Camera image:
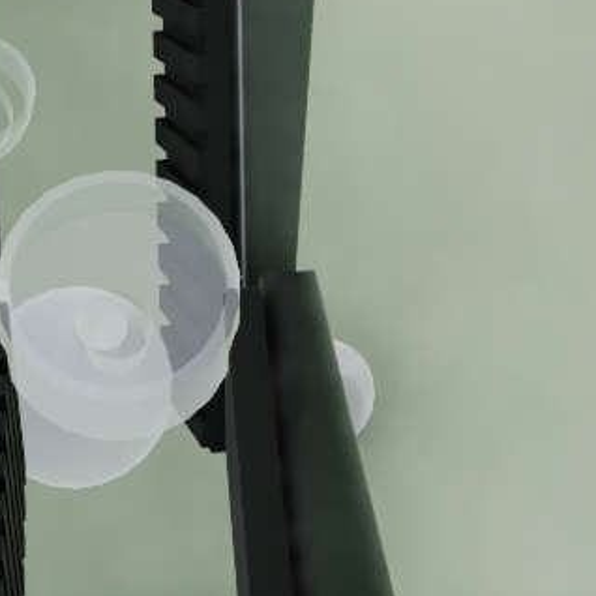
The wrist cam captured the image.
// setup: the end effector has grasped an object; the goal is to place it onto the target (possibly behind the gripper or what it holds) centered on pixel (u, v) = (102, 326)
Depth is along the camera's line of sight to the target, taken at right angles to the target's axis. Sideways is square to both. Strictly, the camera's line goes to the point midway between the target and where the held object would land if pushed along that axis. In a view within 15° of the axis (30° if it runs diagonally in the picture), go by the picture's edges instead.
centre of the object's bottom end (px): (116,345)
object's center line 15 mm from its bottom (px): (117,291)
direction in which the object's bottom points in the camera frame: [0.05, 0.26, 0.96]
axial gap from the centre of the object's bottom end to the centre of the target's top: 8 mm
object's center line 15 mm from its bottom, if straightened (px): (141,295)
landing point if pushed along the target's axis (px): (104,369)
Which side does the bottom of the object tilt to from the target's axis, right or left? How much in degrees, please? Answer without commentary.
right, 7.0°
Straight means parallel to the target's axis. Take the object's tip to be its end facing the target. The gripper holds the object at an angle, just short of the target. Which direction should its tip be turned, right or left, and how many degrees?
Left, 7.0 degrees
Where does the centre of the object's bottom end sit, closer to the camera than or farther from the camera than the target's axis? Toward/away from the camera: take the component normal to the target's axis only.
closer
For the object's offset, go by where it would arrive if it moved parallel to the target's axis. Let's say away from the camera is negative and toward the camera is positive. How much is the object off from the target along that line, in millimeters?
+4 mm
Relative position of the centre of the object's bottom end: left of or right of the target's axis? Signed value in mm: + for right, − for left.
2
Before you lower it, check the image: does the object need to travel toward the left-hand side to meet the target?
Yes
